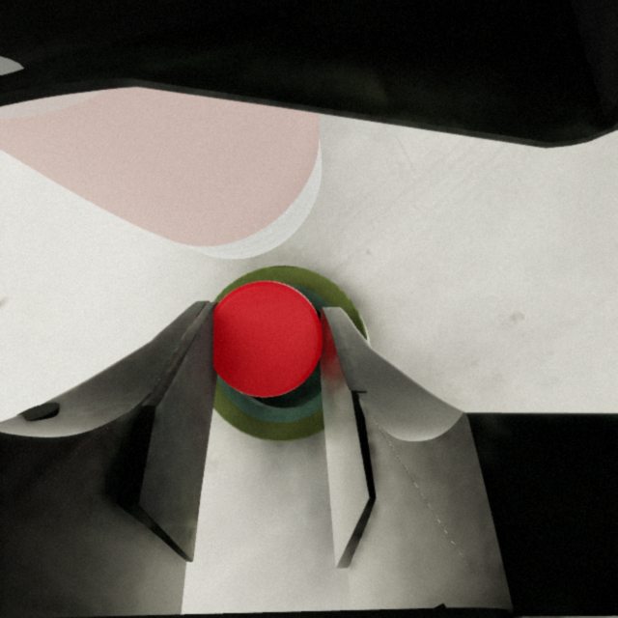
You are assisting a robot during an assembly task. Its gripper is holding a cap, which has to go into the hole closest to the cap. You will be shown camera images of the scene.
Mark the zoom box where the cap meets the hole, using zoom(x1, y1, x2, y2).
zoom(160, 190, 440, 470)
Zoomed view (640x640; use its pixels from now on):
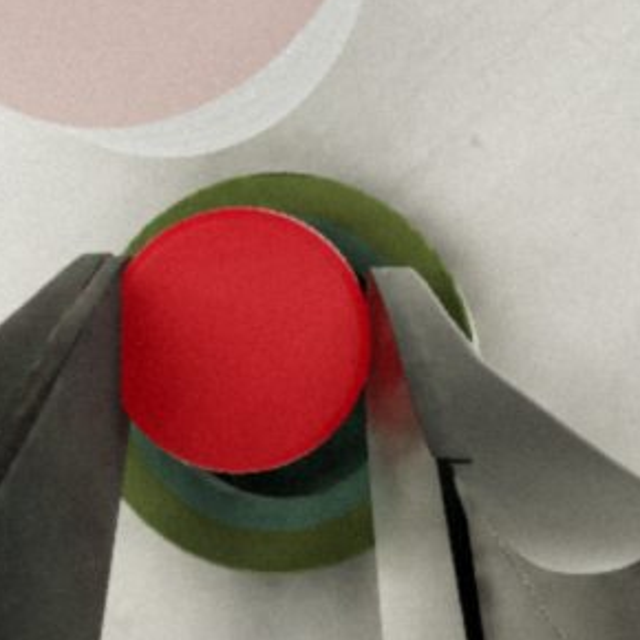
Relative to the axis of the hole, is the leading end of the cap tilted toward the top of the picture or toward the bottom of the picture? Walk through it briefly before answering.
Leading end at (242, 333)
10 mm back along its center line: (238, 340)
If it were straight, that would be at (223, 328)
The difference has a component of 12.5 px toward the bottom of the picture
At about 8.61 px/mm, that's 12.5 / 8.61 = 1.5 mm
Its rear end leans asin(1.5 / 10) = 9° that way, so its leading end points toward the top of the picture
Answer: Up
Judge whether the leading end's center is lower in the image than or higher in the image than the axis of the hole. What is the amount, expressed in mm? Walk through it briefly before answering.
Leading end at (242, 333), hole at (272, 370)
Gap along the axis ≈ 12.4 mm
Pushed straight in, it lands at (263, 339)
Its miss has a component of 31.3 px toward the top of the picture
Scale that way ≈ 7.49 px/mm
Offset = 31.3 / 7.49 = 4.2 mm
Answer: Higher, 4.2 mm
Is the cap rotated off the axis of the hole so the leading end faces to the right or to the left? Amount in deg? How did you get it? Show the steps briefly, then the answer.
Leading end at (242, 333)
10 mm back along its center line: (238, 340)
If it were straight, that would be at (223, 328)
The difference has a component of 15.0 px to the right
At about 8.4 px/mm, that's 15.0 / 8.4 = 1.8 mm
Its rear end leans asin(1.8 / 10) = 10° that way, so its leading end points to the left
Answer: Left, 10 deg
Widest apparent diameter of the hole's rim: 259 px
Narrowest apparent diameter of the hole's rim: 251 px
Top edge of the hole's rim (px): (273, 242)
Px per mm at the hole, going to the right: 7.4
